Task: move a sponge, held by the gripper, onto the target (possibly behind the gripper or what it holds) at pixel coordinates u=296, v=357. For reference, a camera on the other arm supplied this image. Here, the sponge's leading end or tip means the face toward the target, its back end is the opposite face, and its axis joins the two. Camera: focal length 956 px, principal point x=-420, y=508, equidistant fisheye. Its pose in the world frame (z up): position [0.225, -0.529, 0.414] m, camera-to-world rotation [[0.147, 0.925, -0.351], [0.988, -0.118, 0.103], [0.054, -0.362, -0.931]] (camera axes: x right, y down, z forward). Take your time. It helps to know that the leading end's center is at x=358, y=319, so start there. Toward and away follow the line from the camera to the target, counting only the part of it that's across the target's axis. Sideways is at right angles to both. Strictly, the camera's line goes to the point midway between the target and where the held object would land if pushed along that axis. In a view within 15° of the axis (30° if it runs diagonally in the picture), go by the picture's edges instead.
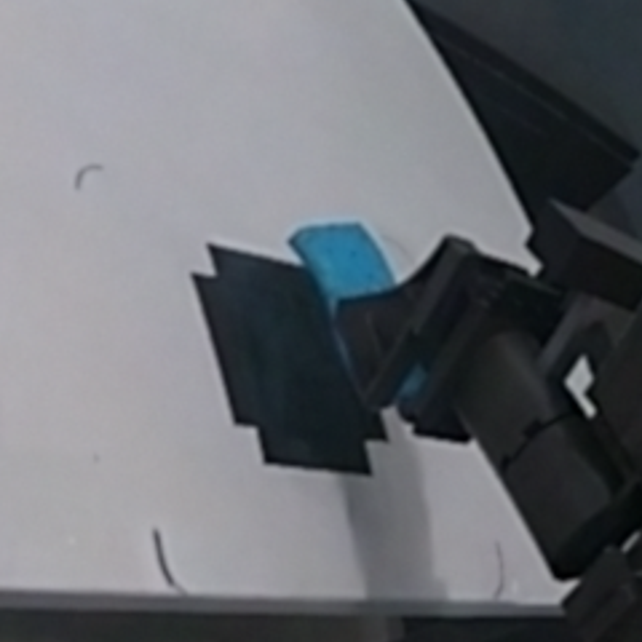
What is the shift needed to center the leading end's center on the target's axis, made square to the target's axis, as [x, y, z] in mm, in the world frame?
[-7.8, 3.5, 0.0]

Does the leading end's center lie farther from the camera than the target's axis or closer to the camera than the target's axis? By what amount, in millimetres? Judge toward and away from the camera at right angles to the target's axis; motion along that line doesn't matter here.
Can't tell exactly from this view: probably between 12.0 mm closer and 2.0 mm farther. A closer look or another angle would help.

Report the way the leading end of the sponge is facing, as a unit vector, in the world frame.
[0.00, -0.01, -1.00]

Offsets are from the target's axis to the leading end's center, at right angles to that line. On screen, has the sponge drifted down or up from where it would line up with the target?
Down

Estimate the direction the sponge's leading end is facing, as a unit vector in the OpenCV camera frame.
[-0.06, 0.36, 0.93]

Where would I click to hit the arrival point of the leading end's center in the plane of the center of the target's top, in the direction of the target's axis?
x=298, y=368
